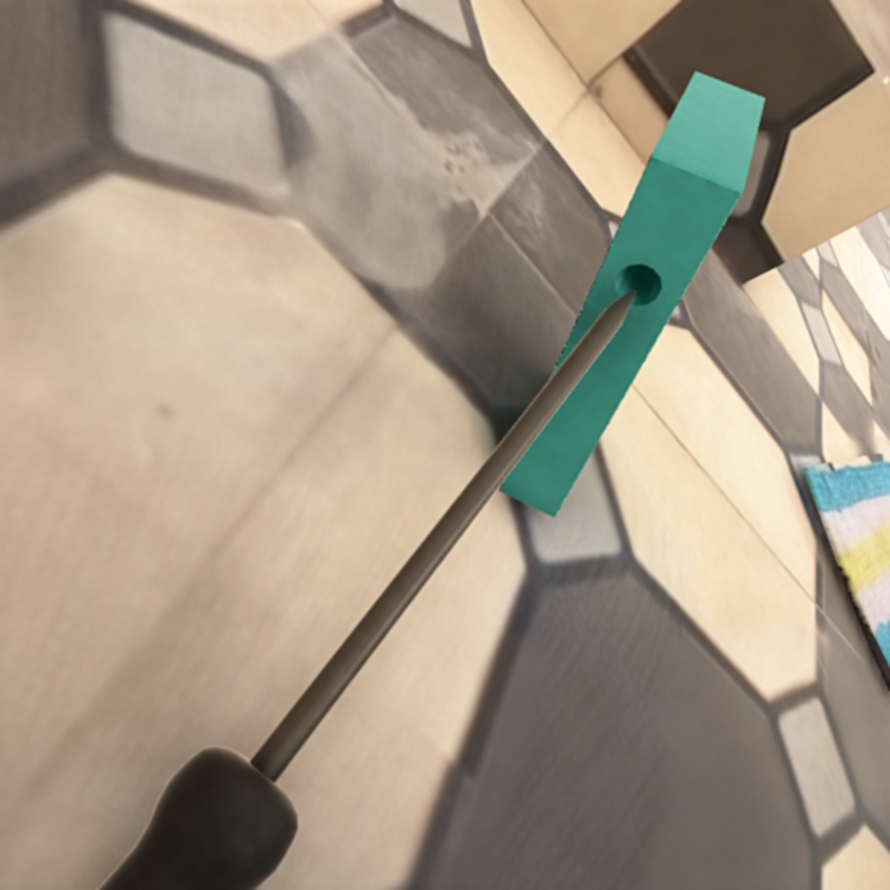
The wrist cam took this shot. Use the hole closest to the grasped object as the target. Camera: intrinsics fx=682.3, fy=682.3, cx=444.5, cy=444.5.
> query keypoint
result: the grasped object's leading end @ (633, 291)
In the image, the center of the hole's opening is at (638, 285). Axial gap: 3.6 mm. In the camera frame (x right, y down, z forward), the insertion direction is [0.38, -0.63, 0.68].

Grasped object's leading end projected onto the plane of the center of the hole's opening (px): (636, 282)
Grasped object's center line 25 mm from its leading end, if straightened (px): (604, 359)
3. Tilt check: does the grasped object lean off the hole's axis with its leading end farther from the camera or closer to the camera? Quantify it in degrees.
15 deg closer
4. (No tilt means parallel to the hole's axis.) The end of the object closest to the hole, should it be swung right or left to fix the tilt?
It should be swung left.
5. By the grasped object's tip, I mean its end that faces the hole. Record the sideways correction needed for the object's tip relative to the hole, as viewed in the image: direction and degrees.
Left, 11°
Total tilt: 19 deg
